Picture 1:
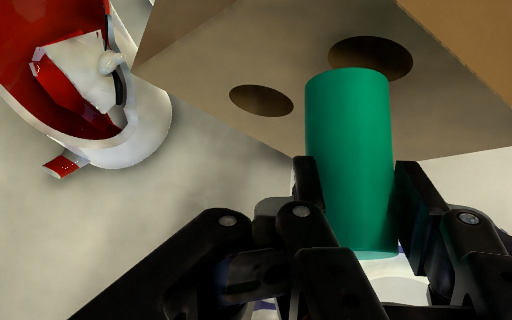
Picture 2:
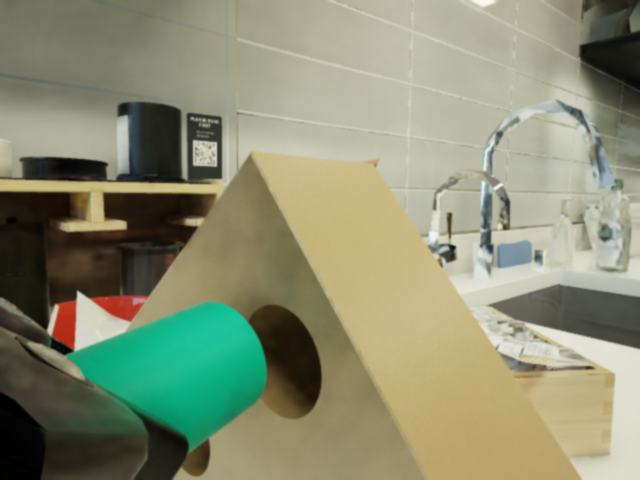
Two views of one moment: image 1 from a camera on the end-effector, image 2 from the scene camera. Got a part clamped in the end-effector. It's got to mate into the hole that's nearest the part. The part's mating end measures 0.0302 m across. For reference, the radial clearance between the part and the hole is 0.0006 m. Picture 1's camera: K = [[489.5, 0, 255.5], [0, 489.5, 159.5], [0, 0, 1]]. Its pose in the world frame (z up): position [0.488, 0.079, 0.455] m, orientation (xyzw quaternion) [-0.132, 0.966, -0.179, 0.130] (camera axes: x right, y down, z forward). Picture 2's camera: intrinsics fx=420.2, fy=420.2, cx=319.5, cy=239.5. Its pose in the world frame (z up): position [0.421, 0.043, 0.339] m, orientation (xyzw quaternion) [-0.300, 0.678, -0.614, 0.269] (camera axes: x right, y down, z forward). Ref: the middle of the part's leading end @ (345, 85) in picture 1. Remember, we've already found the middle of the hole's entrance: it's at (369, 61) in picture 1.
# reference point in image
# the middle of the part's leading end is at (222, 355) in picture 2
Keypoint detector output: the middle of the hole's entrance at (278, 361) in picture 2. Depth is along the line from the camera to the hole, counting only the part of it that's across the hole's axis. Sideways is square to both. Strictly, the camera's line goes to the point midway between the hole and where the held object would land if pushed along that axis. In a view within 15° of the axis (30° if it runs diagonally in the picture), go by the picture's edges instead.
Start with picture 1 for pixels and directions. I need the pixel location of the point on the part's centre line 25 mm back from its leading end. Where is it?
(348, 151)
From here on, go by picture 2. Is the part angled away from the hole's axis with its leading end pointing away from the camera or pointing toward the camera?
away
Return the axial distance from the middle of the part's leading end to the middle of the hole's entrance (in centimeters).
1.36
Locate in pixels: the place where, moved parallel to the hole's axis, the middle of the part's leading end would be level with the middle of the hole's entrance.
(262, 342)
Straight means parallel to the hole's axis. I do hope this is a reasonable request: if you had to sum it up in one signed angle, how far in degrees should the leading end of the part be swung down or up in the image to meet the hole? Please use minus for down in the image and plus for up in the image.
-10°
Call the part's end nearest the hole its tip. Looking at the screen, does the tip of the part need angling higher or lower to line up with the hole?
Lower
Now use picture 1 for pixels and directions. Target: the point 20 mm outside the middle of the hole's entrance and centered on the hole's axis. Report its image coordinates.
(361, 107)
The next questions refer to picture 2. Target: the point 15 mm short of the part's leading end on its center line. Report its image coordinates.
(176, 381)
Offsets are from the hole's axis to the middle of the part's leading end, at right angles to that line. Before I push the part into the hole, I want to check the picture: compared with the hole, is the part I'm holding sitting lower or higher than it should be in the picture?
higher
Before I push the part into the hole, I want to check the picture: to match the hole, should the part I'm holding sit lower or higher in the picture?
lower
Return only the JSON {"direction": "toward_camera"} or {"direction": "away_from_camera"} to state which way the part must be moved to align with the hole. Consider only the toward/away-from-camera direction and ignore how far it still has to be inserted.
{"direction": "toward_camera"}
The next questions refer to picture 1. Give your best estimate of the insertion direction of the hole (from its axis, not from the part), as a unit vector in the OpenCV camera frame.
[0.21, -0.92, 0.34]
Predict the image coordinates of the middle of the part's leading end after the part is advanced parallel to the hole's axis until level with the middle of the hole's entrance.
(351, 54)
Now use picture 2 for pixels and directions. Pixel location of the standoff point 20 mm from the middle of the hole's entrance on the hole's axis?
(217, 384)
